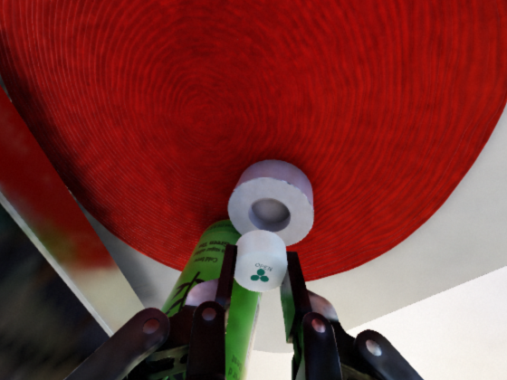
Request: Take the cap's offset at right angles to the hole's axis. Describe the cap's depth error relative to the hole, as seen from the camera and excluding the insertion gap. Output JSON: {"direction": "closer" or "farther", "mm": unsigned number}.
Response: {"direction": "closer", "mm": 2}
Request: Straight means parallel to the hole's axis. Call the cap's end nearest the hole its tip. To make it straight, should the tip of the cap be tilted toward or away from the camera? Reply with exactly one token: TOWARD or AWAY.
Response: TOWARD
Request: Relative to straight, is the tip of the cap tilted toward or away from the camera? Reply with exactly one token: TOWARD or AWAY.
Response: AWAY
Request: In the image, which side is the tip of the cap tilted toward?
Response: Left
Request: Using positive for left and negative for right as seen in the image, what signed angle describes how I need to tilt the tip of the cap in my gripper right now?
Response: -10°
